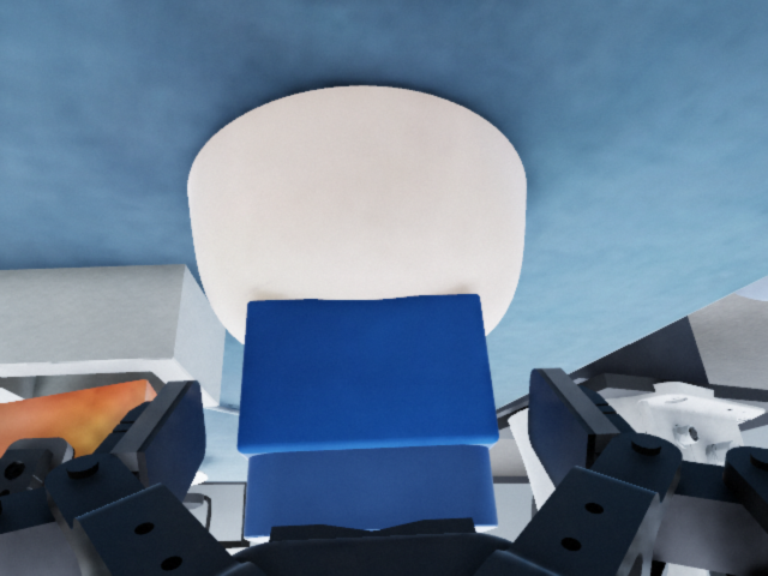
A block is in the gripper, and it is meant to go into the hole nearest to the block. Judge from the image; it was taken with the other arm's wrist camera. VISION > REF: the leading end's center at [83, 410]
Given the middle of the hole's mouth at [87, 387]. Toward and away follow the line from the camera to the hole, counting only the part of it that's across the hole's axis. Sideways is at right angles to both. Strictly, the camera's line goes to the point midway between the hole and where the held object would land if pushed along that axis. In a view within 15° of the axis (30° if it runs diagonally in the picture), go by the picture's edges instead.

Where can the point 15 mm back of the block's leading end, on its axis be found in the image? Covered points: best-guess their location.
[77, 443]

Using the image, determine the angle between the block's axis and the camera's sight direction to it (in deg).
61°

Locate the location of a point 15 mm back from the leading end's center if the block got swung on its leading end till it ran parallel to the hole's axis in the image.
[76, 446]

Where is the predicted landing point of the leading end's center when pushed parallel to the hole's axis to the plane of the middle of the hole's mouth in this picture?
[87, 387]

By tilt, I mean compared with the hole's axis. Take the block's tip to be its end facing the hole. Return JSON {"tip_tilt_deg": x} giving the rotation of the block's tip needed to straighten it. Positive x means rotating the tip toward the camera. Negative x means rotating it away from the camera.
{"tip_tilt_deg": 15}

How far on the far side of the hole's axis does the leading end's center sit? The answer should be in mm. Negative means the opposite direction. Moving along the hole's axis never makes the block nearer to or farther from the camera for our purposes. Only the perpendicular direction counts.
+0.5

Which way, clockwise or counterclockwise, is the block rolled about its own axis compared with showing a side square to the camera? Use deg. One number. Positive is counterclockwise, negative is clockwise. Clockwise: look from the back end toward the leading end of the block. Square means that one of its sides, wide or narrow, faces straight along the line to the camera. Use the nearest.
+27
